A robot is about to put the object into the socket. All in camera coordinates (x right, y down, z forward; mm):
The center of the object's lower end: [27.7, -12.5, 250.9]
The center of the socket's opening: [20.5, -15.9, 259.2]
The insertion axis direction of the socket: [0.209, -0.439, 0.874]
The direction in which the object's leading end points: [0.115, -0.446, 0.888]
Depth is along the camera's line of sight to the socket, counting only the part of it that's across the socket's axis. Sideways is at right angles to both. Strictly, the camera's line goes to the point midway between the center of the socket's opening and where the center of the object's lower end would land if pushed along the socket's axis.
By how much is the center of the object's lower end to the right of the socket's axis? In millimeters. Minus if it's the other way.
+8.5
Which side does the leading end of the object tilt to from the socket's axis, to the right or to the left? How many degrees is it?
5° left
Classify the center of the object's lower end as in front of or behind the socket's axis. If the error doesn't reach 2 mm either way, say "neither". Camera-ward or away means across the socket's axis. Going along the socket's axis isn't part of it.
in front
